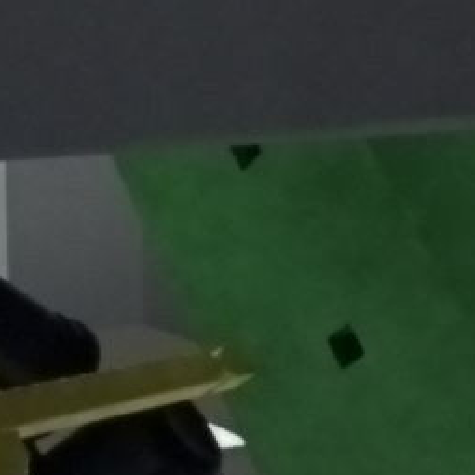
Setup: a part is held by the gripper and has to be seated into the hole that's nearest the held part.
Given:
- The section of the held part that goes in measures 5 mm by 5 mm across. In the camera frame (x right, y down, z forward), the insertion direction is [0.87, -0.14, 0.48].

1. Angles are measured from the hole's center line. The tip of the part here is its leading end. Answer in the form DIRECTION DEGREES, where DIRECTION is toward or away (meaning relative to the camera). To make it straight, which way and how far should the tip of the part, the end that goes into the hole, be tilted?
toward 13
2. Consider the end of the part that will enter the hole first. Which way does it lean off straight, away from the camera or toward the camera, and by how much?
Away from the camera, 13°
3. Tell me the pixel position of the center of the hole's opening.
(345, 346)
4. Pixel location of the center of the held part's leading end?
(236, 366)
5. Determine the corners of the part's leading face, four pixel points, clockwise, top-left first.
(217, 359), (240, 343), (257, 373), (232, 389)
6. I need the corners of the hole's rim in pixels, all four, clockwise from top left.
(325, 338), (348, 321), (365, 354), (341, 370)
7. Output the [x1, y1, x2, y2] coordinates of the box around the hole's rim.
[325, 321, 365, 370]
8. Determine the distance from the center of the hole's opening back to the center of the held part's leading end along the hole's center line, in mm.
22.3 mm
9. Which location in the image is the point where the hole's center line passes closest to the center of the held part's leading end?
(237, 367)
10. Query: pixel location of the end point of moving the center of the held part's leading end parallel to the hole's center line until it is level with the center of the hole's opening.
(344, 345)
